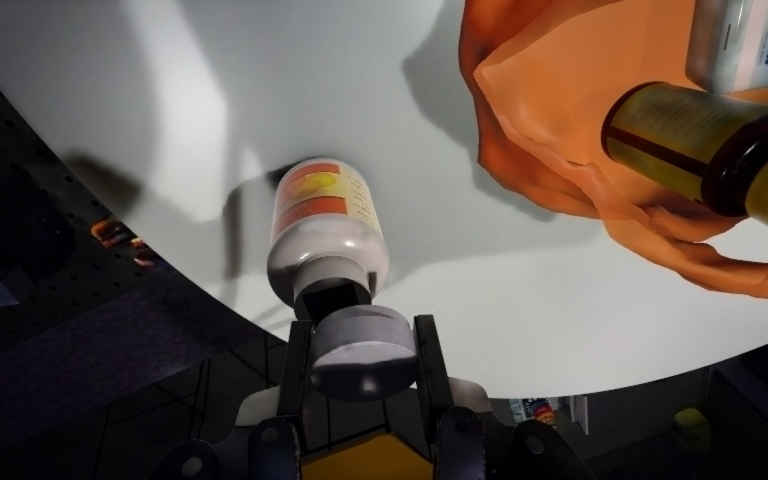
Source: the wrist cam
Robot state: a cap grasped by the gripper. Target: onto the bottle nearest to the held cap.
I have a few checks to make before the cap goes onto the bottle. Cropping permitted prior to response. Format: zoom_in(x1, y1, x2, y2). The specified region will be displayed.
zoom_in(200, 220, 440, 460)
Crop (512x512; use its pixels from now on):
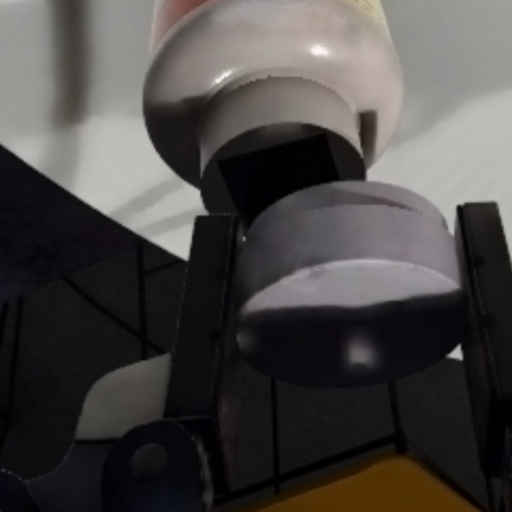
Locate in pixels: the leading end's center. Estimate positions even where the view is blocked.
[347, 246]
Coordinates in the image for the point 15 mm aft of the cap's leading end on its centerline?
[353, 323]
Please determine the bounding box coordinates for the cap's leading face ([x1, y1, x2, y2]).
[244, 180, 448, 301]
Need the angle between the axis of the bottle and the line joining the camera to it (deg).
45 degrees
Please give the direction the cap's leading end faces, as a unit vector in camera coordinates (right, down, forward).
[-0.10, -0.66, 0.75]
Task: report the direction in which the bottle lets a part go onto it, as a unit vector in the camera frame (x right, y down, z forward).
[-0.17, -0.57, 0.81]
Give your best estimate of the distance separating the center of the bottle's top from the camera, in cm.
15.9 cm
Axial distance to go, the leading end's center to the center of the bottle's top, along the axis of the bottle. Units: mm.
17.3 mm
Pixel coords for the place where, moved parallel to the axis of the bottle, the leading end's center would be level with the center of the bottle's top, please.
[336, 178]
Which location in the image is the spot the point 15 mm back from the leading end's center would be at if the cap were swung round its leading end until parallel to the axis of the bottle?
[359, 317]
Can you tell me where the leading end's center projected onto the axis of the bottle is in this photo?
[291, 255]
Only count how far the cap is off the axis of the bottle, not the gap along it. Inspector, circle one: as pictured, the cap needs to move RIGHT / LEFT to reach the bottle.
Left
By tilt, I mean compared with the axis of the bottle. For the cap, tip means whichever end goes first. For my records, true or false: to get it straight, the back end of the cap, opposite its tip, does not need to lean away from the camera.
True
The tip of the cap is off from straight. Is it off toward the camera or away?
toward
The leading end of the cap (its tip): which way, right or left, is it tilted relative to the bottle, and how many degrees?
Right, 4°
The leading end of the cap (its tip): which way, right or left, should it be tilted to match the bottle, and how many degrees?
Left, 4°
